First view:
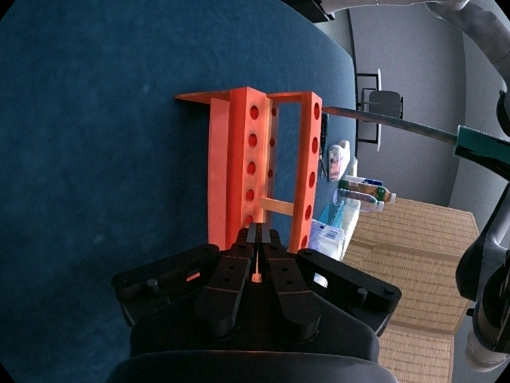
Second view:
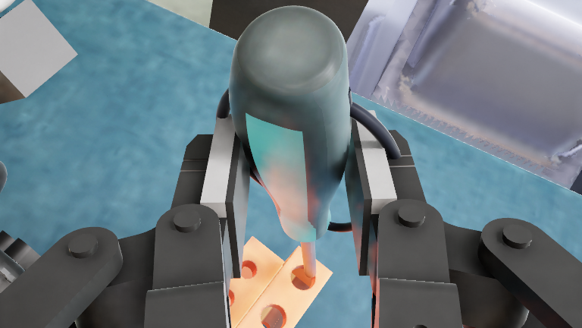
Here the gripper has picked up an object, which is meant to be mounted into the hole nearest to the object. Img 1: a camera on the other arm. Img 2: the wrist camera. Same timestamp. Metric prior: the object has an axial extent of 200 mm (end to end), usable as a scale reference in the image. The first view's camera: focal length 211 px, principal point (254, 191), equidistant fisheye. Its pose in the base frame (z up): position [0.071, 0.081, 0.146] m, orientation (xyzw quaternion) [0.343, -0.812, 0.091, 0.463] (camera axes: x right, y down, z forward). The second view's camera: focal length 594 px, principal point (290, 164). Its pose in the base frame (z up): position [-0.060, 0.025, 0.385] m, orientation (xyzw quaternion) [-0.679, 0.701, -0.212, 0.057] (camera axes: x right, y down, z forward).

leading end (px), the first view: (321, 109)
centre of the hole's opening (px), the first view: (317, 111)
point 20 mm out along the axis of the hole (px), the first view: (344, 112)
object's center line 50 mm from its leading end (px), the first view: (388, 121)
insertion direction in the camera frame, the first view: [-0.81, -0.17, 0.56]
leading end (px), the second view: (310, 275)
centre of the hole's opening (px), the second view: (303, 277)
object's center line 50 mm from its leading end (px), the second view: (308, 249)
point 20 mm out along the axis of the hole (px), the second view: (312, 268)
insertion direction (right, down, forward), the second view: [-0.21, 0.37, 0.90]
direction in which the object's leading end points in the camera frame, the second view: [0.05, 0.39, 0.92]
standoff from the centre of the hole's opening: 2.7 mm
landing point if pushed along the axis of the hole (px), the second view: (309, 277)
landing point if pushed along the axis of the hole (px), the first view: (318, 108)
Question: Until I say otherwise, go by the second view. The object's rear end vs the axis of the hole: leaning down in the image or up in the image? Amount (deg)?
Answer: up, 1°
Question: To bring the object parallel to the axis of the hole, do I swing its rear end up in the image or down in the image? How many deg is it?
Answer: down, 1°
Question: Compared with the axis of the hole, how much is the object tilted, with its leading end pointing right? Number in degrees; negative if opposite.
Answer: 15
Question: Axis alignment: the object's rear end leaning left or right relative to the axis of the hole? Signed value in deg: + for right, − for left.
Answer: -15
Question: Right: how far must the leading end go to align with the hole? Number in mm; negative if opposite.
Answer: -3.3
